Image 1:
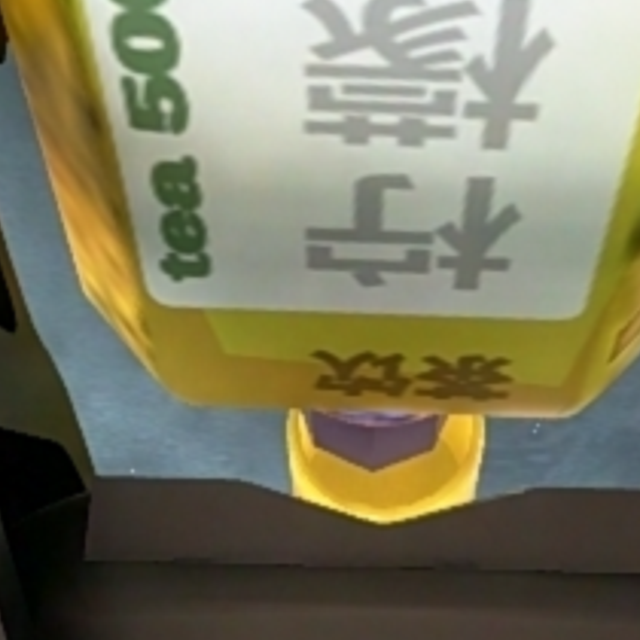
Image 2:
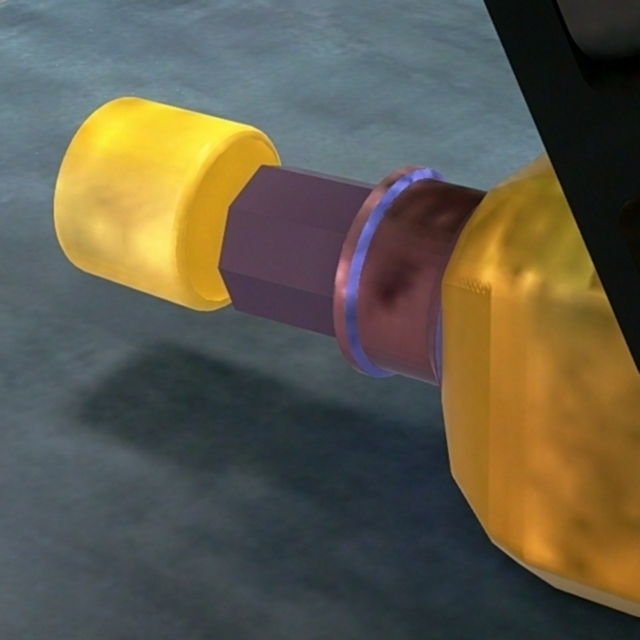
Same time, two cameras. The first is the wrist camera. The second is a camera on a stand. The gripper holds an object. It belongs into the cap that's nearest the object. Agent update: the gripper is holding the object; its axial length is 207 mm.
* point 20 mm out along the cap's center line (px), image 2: [343, 253]
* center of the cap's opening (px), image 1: [386, 421]
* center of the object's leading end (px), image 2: [264, 237]
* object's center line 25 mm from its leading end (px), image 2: [403, 274]
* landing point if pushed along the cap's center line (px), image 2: [240, 230]
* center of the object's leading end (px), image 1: [375, 390]

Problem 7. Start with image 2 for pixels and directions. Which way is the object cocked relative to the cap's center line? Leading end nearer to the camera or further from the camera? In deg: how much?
further, 1.9 degrees

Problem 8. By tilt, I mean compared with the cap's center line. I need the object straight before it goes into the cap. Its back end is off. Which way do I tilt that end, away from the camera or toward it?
Away from the camera.

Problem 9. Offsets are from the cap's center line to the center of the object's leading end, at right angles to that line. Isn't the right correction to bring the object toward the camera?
Yes

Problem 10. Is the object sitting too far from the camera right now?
Yes
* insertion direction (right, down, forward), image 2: [-0.77, -0.27, 0.58]
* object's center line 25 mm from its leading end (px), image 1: [379, 305]

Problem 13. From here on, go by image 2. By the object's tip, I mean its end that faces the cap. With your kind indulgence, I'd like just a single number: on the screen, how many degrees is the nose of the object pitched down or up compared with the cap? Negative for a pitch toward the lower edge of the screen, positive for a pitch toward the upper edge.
-1.6°

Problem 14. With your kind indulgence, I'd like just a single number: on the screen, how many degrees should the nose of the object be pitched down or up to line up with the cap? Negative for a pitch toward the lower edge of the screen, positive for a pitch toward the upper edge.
+1.6°
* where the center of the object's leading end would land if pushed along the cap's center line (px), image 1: [375, 405]
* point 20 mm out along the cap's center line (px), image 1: [388, 351]

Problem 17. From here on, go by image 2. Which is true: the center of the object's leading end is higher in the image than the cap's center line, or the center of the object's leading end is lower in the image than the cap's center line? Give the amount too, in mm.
lower, 1.1 mm

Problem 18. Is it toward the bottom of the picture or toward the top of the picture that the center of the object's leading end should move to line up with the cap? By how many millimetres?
up, 1.1 mm
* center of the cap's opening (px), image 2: [233, 220]

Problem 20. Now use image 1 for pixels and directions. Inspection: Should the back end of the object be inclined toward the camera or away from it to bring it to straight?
The back end should be inclined 2.4° away from the camera.

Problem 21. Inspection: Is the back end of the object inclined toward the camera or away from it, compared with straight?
The back end is inclined 2.4° toward the camera.
